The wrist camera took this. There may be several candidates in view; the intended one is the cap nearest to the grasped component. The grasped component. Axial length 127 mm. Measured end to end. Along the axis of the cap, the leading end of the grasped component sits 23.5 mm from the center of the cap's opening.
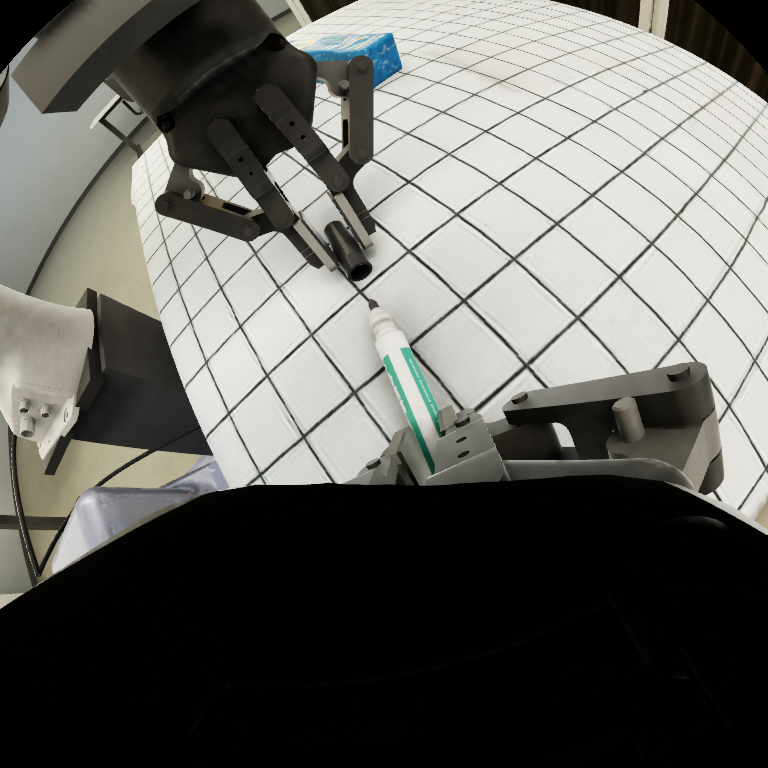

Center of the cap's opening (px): (360, 272)
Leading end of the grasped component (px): (370, 299)
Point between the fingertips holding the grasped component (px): (434, 443)
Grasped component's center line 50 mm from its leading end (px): (408, 381)
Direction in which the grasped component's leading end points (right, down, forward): [-0.37, -0.86, 0.35]
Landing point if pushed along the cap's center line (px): (352, 269)

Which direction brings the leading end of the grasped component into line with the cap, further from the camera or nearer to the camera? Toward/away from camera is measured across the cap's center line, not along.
Further

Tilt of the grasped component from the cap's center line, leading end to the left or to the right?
Right

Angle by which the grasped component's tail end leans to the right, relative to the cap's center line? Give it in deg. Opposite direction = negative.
-4
